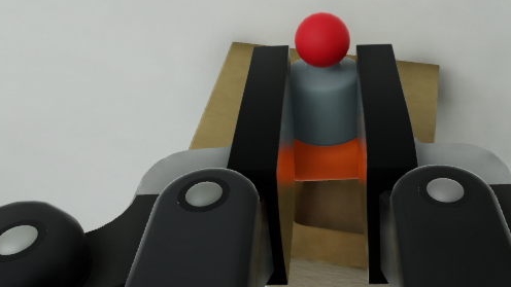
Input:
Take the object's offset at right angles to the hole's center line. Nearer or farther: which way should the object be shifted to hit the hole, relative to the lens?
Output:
Farther
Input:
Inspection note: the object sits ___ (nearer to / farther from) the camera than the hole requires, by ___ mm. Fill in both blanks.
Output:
Nearer to, 3.1 mm
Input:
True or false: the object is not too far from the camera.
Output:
True
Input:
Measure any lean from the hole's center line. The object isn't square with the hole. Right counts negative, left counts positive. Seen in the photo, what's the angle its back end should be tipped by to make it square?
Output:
-2°
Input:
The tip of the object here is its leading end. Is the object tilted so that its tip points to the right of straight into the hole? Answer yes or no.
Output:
yes
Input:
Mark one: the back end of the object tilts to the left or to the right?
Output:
left
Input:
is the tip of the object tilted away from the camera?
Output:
no
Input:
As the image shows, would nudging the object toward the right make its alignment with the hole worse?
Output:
No
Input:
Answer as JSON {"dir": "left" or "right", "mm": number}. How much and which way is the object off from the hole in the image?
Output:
{"dir": "left", "mm": 3.6}
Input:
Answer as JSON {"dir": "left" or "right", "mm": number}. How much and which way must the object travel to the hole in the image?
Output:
{"dir": "right", "mm": 3.6}
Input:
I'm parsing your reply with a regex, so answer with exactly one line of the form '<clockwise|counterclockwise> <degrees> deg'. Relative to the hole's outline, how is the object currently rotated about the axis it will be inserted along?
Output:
counterclockwise 12 deg
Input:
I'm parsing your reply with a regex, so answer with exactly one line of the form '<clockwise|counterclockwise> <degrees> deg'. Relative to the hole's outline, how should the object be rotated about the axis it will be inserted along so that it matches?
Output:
clockwise 12 deg
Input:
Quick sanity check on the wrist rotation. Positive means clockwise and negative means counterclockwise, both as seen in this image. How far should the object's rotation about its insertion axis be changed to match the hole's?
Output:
12°
